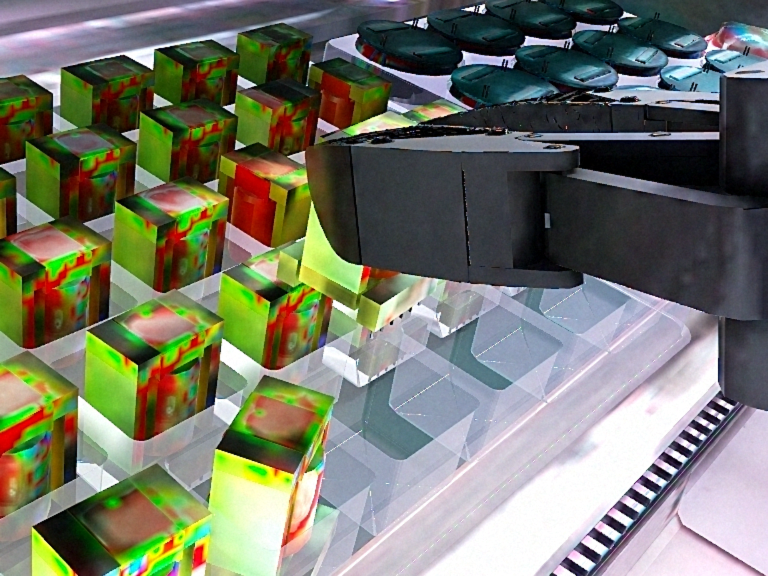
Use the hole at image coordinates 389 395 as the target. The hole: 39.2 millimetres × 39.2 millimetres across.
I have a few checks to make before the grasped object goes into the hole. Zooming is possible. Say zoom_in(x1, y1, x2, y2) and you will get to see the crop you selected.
zoom_in(170, 176, 570, 576)
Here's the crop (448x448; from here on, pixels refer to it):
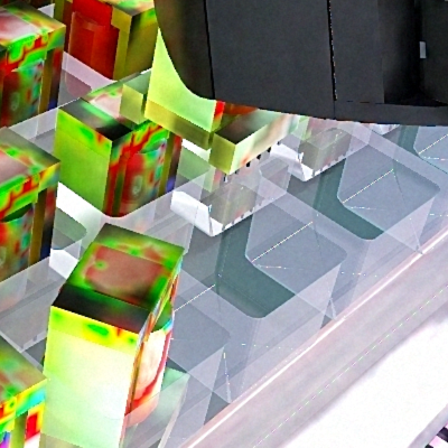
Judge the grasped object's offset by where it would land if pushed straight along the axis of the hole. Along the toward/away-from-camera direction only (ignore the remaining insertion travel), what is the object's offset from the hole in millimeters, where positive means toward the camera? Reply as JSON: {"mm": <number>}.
{"mm": -15.0}
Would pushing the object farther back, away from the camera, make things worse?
Yes
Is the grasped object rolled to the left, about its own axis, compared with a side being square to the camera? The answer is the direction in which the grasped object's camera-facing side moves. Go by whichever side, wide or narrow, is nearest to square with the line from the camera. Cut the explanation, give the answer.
Yes
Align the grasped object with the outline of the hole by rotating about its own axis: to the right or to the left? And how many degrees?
Left, 5.3°
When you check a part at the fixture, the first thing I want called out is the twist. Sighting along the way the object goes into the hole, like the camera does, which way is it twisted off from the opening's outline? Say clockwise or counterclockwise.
counterclockwise
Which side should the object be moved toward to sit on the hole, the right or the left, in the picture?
right
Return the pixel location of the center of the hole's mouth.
x=246, y=245
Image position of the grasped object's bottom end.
x=206, y=136
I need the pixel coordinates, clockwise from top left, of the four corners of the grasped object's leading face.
x=129, y=129, x=188, y=95, x=281, y=144, x=225, y=183
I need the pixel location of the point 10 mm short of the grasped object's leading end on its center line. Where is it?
x=212, y=105
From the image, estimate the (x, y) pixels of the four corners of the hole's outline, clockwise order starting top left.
x=137, y=236, x=236, y=181, x=351, y=254, x=257, y=321
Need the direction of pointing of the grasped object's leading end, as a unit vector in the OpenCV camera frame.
[-0.18, 0.83, 0.53]
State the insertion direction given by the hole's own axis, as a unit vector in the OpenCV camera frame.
[-0.18, 0.83, 0.53]
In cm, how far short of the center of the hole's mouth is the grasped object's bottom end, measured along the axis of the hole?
2.07 cm
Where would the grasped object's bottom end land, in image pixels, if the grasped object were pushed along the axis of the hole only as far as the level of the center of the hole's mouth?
x=193, y=199
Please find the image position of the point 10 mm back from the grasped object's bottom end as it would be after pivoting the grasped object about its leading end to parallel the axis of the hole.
x=212, y=105
